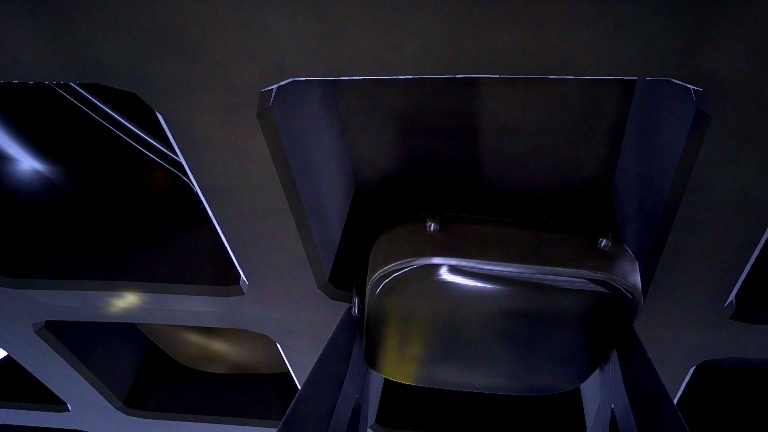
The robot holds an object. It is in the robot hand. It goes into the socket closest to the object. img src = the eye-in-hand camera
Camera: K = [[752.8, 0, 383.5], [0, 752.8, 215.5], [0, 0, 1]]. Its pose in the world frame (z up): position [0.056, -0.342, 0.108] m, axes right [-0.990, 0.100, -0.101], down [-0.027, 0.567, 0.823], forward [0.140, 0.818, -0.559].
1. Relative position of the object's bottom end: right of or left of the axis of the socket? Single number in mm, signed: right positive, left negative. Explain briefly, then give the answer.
Leading end at [488, 279], socket at [475, 219]
Gap along the axis ≈ 5.4 mm
Pushed straight in, it lands at [489, 253]
Its miss has a component of 15.4 px right
Scale that way ≈ 5.93 px/mm
Offset = 15.4 / 5.93 = 2.6 mm
=> 2.6

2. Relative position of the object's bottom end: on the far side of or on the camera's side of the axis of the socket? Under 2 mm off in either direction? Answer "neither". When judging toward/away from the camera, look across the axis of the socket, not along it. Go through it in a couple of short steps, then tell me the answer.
Leading end at [488, 279], socket at [475, 219]
Gap along the axis ≈ 5.4 mm
Pushed straight in, it lands at [489, 253]
Its miss has a component of 33.3 px away from the camera
Scale that way ≈ 3.2 px/mm
Offset = 33.3 / 3.2 = 10.4 mm
=> far side

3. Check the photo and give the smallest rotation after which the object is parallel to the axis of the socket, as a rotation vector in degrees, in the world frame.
[3, 1, 0]

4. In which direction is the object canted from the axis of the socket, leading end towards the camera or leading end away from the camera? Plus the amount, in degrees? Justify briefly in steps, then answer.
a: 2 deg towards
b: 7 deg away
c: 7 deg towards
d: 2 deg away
Leading end at [488, 279]
10 mm back along its center line: [488, 333]
If it were straight, that would be at [487, 332]
The difference has a component of 1.2 px away from the camera
At about 2.68 px/mm, that's 1.2 / 2.68 = 0.4 mm
Its rear end leans asin(0.4 / 10) = 2° that way, so its leading end points towards the camera
=> a

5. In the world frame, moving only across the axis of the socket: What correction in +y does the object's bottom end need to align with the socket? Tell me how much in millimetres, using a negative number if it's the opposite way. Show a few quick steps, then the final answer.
Move right ≈ -2.6 mm, along [-1.00, 0.01, 0.00]
Move away from the camera ≈ -10.4 mm, along [0.01, 1.00, 0.00]
y: -2.6 × 0.01 + -10.4 × 1.0 = -10.4 mm
=> -10.4

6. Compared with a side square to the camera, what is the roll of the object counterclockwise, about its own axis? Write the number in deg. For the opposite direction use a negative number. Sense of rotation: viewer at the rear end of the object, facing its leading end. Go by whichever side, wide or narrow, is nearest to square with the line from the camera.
-9

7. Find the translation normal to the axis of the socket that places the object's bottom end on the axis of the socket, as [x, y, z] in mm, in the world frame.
[2.5, -10.4, 0.0]

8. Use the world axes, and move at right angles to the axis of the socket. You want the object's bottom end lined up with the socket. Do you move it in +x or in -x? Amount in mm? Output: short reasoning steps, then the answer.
Move right ≈ -2.6 mm, along [-1.00, 0.01, 0.00]
Move away from the camera ≈ -10.4 mm, along [0.01, 1.00, 0.00]
x: -2.6 × -1.0 + -10.4 × 0.01 = 2.5 mm
=> 2.5 mm +x

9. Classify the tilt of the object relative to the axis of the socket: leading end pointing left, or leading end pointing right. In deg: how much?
1 deg left

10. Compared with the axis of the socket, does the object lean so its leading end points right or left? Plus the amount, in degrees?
1 deg left

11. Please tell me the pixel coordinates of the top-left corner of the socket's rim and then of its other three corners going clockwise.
[245, 78], [725, 78], [635, 317], [324, 303]

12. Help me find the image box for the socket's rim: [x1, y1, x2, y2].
[245, 78, 725, 317]

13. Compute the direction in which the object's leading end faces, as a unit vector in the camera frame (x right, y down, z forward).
[0.08, -0.85, 0.52]

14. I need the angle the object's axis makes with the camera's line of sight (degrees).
63
